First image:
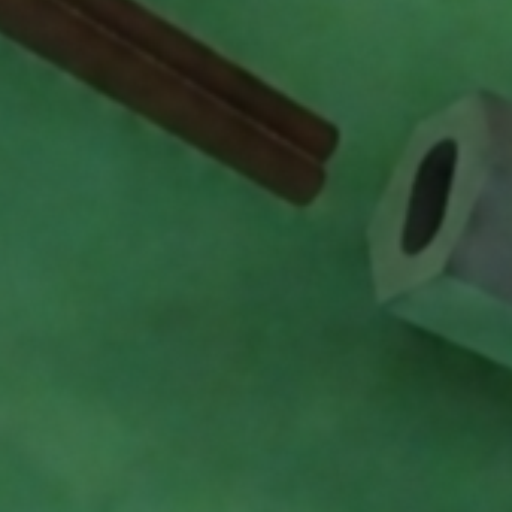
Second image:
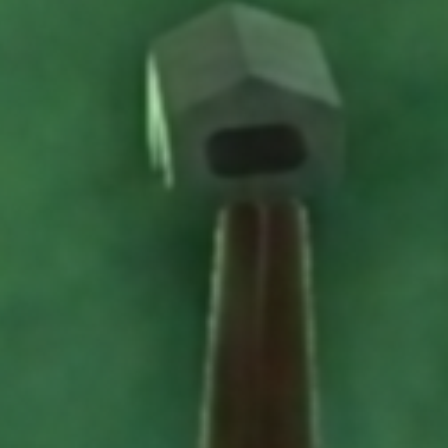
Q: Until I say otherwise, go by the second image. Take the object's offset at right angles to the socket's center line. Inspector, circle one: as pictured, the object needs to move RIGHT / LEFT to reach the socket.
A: Right
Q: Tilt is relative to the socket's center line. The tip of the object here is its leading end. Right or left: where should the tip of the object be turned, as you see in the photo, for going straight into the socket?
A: left
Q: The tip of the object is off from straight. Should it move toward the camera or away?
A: toward
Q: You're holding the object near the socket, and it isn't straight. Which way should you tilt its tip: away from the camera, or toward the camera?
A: toward
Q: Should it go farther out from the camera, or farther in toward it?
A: Farther in toward the camera, 4 mm.
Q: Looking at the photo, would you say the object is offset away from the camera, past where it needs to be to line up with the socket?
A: Yes
